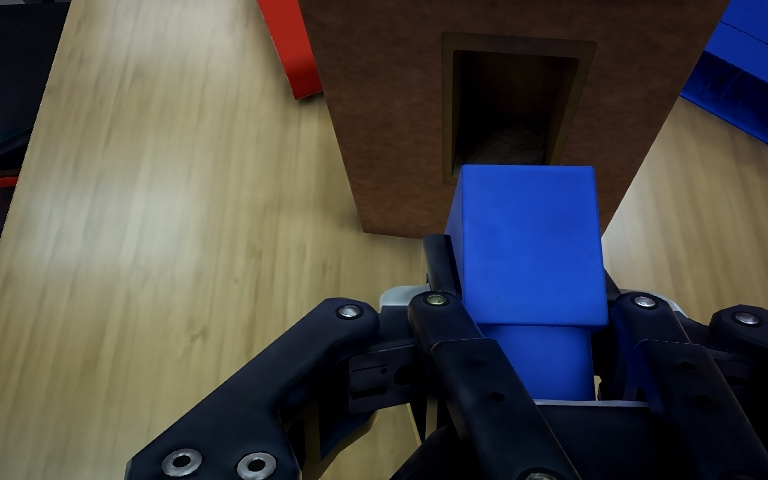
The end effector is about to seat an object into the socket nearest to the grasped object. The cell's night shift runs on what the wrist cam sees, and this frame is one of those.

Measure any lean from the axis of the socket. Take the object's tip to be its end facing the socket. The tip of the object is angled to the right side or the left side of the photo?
It is angled to the left side.
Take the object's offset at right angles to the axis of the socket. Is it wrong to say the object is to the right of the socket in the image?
No
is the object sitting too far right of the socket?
yes
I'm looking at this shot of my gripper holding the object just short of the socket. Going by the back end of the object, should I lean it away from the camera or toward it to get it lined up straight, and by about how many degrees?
Toward the camera, 7°
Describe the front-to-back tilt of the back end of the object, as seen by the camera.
Leaning away from the camera
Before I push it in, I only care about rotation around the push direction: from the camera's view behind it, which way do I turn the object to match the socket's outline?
Counterclockwise
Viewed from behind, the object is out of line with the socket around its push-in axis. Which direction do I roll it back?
Counterclockwise
